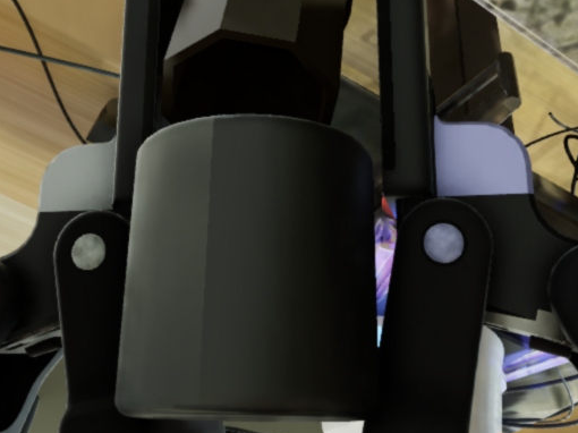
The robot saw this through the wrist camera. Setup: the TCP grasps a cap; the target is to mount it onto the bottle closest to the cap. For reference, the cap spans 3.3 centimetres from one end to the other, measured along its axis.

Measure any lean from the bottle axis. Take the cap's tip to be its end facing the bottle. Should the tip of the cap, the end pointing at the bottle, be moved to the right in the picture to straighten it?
Yes
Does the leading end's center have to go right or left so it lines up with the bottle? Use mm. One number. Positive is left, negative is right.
+2.5
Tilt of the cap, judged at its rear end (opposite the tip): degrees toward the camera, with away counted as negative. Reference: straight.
-24°
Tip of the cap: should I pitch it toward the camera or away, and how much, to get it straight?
Away, 24°
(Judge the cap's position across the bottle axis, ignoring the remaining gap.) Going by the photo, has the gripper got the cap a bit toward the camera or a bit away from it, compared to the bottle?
A bit away from the camera, 1.9 mm.
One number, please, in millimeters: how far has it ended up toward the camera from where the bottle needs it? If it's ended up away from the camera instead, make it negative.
-1.9 mm
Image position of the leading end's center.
(255, 154)
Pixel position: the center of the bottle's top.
(246, 102)
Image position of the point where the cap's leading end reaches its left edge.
(138, 148)
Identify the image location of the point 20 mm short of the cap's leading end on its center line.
(250, 306)
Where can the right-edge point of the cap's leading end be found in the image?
(369, 159)
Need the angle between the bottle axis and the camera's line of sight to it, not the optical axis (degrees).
42
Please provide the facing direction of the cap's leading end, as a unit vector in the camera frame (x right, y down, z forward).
[0.01, -0.93, 0.37]
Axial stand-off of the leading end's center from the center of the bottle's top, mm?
7.6 mm
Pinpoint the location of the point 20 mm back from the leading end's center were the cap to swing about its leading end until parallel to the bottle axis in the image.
(233, 277)
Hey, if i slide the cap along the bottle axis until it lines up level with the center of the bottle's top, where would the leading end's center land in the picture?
(262, 115)
